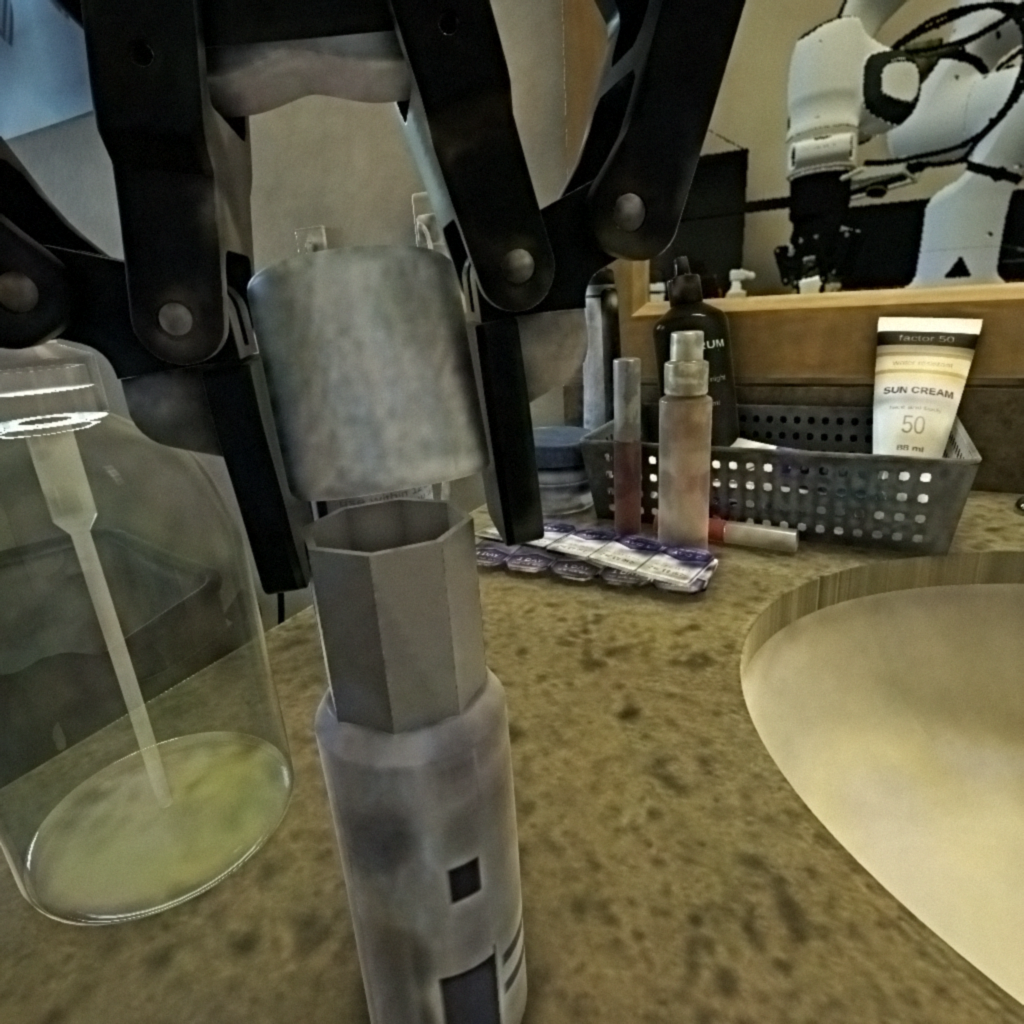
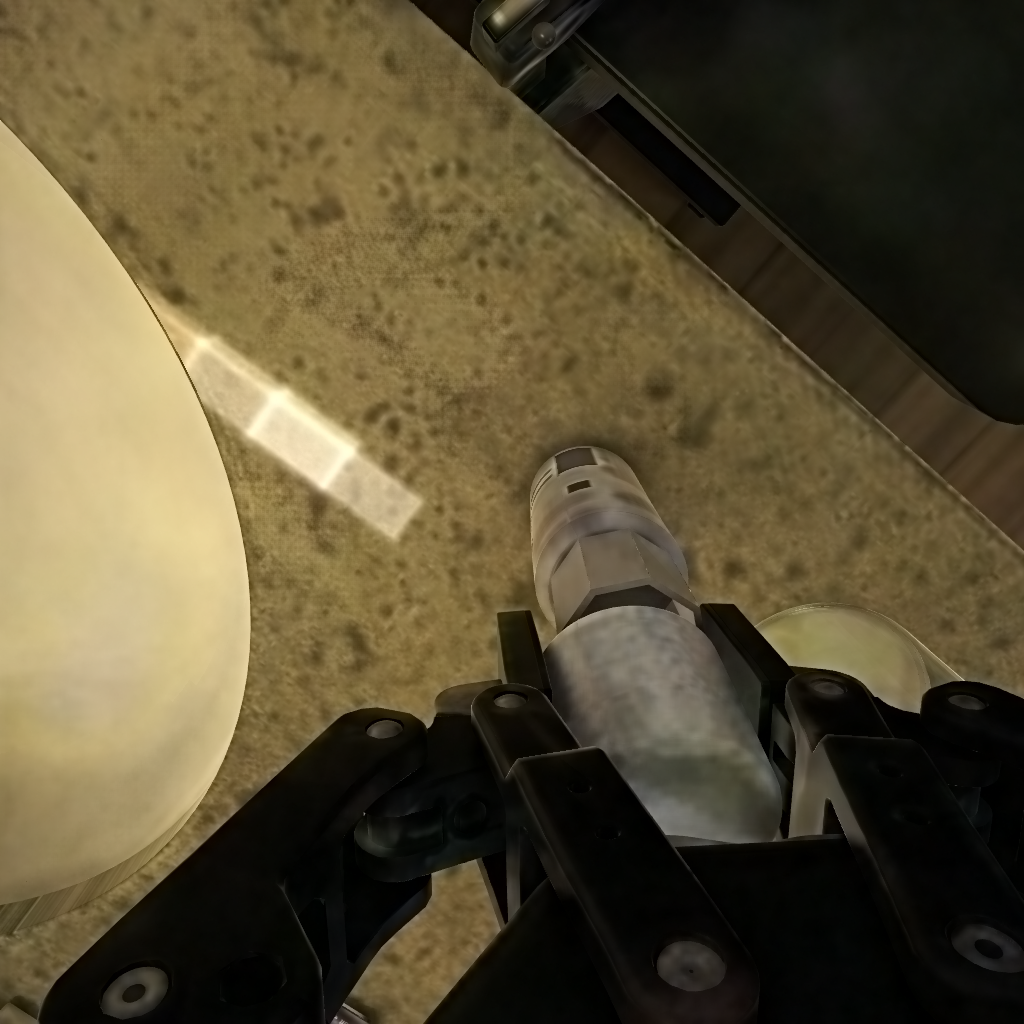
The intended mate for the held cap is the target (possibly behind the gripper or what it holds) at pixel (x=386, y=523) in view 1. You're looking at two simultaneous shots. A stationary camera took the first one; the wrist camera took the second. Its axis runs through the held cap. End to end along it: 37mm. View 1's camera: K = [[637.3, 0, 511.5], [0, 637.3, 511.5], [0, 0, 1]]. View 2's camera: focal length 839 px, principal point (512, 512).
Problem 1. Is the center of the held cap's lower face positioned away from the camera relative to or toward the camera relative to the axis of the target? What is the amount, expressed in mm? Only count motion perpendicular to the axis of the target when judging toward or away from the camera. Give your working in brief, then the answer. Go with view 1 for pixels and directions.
View 1: leading end at (395, 483), target at (386, 523)
View 2: leading end at (625, 678), target at (633, 649)
Let g be the gap along the axis, d the offset away from view 1's camera, and s the offset to the right in view 1
s ≈ 2.3 mm
In view 1 it looks 6.7 mm out along the axis: 0.95 g + 0.32 d = 6.7
In view 2 it looks 4.7 mm out along the axis: 0.44 g + 0.86 d - 0.26 s = 4.7
Solving: g = 6.0 mm, d = 3.1 mm
So: away, 3.1 mm

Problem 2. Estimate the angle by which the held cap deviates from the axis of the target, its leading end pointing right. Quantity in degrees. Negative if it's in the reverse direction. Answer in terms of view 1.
3

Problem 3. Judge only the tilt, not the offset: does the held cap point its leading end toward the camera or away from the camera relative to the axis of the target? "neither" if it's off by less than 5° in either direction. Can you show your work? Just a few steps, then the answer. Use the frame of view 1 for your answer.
If it were straight, the held cap would be seen about 75° from end-on
It's seen about 85° from end-on
Its back end leans 85 - 75 = 10° away from the camera, so its leading end points toward the camera
So: toward
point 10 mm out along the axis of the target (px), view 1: (379, 467)
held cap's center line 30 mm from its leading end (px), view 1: (363, 310)
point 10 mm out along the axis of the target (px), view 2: (641, 672)
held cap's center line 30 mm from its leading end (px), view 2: (659, 795)
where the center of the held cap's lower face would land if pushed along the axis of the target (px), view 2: (621, 663)
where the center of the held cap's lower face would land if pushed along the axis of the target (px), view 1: (399, 515)
